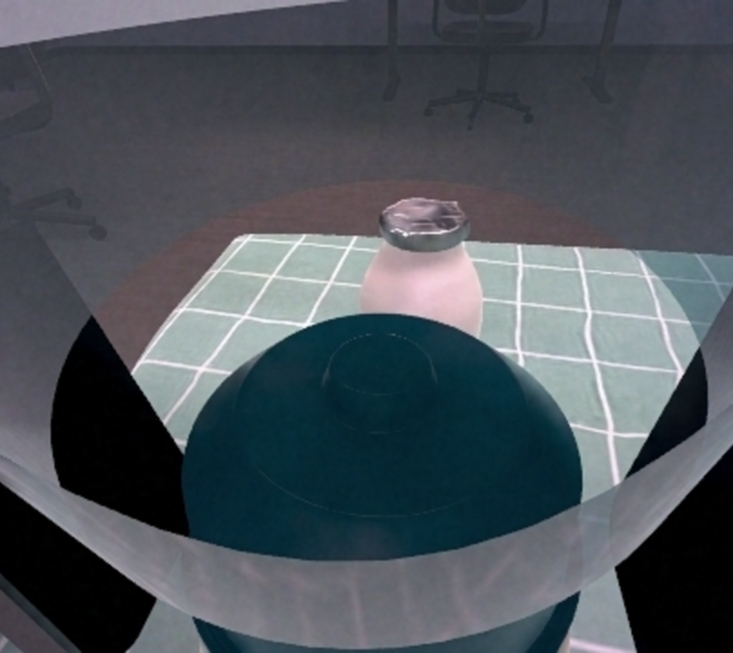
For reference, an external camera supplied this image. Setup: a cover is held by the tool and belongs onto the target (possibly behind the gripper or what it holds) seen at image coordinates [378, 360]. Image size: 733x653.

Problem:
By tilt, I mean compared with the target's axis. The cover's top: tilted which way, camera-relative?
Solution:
Toward the camera.
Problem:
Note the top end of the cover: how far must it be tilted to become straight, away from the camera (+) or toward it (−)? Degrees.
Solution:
5°
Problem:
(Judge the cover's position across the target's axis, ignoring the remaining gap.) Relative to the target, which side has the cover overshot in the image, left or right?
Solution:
Left
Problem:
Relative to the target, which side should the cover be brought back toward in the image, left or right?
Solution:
Right
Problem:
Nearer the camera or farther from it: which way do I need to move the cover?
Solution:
Farther from it.
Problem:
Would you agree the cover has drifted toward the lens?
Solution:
Yes
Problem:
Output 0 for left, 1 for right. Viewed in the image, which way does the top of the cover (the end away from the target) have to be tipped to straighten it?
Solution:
1
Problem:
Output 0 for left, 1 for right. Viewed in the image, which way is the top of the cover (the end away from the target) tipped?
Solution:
0
